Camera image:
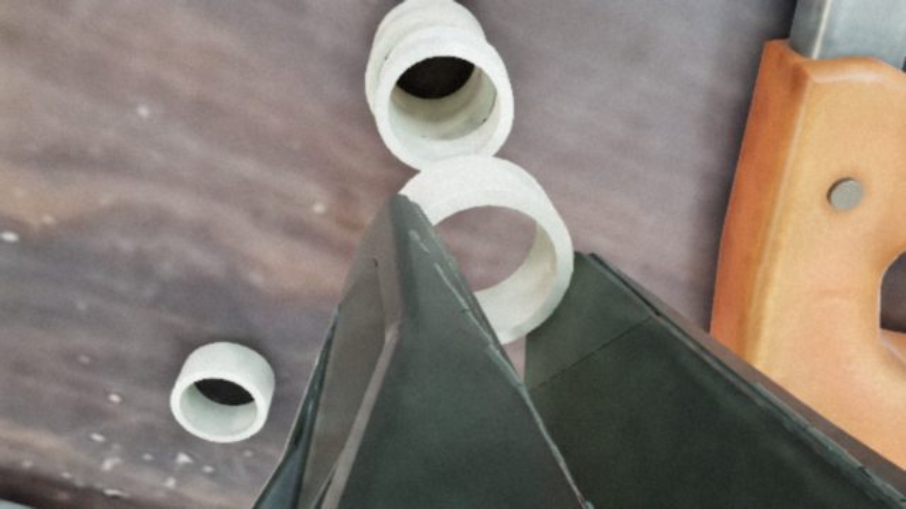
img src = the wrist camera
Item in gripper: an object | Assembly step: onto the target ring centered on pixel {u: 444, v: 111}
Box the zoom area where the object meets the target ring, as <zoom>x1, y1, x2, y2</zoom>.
<zoom>260, 0, 680, 420</zoom>
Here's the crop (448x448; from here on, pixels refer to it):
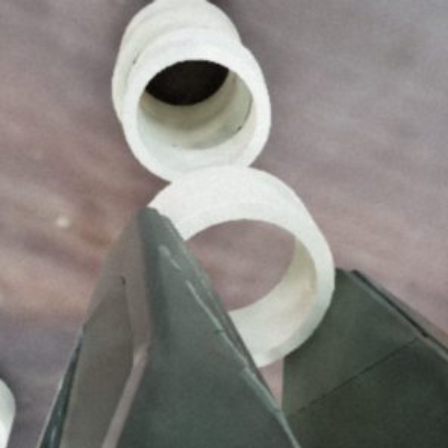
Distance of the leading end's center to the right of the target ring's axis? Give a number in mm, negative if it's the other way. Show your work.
Leading end at (222, 249), target ring at (196, 119)
Gap along the axis ≈ 28.2 mm
Pushed straight on, it lands at (214, 156)
Its miss has a component of 15.9 px to the right
Scale that way ≈ 6.97 px/mm
Offset = 15.9 / 6.97 = 2.3 mm
Answer: 2.3
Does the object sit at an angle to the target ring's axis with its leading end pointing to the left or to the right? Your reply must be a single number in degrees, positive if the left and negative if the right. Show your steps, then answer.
Leading end at (222, 249)
10 mm back along its center line: (238, 293)
If it were straight, that would be at (226, 295)
The difference has a component of 12.4 px to the right
At about 9.51 px/mm, that's 12.4 / 9.51 = 1.3 mm
Its tail end leans asin(1.3 / 10) = 7° that way, so its leading end points to the left
Answer: 7
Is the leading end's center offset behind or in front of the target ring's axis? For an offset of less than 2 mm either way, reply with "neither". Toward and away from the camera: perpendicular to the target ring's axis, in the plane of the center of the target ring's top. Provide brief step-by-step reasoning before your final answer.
Leading end at (222, 249), target ring at (196, 119)
Gap along the axis ≈ 28.2 mm
Pushed straight on, it lands at (214, 156)
Its miss has a component of 38.2 px away from the viewer
Scale that way ≈ 6.56 px/mm
Offset = 38.2 / 6.56 = 5.8 mm
Answer: behind
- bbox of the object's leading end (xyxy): [131, 164, 311, 326]
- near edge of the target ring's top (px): (191, 44)
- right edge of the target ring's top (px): (271, 114)
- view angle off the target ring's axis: 20 degrees
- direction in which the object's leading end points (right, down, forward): [-0.15, -0.48, 0.86]
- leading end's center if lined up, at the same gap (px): (199, 205)
